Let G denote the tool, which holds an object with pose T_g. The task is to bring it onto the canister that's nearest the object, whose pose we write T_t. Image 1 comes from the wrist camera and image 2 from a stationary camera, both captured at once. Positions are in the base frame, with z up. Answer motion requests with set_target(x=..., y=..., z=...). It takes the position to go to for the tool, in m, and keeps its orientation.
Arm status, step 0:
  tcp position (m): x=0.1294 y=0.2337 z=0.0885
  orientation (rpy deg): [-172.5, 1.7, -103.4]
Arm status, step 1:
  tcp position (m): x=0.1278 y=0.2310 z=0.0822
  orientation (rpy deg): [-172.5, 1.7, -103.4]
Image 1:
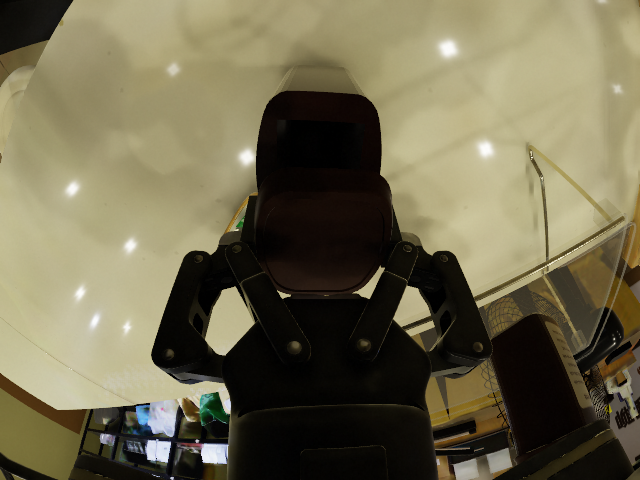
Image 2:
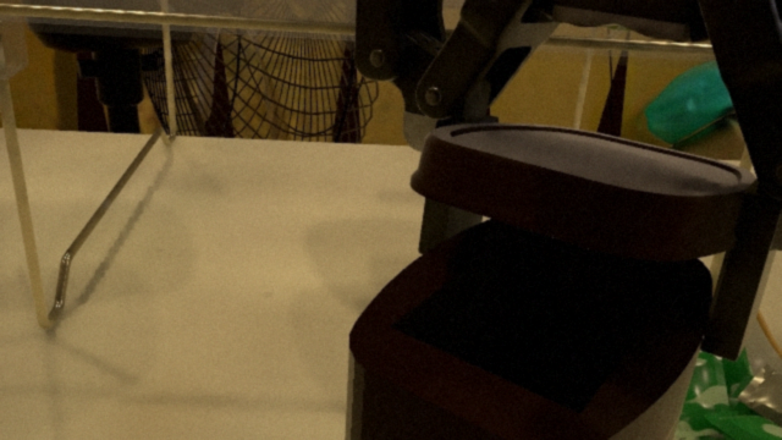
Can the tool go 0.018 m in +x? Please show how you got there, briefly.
Now at x=0.1278 y=0.2310 z=0.0822
Move by x=0.0180 y=0.0000 z=0.0000
x: 0.1278 + 0.0180 = 0.1458
y: 0.2310 + 0.0000 = 0.2310
z: 0.0822 + 0.0000 = 0.0822
Final answer: set_target(x=0.1458, y=0.2310, z=0.0822)
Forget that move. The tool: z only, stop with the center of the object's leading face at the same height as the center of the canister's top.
set_target(x=0.1278, y=0.2310, z=0.0691)
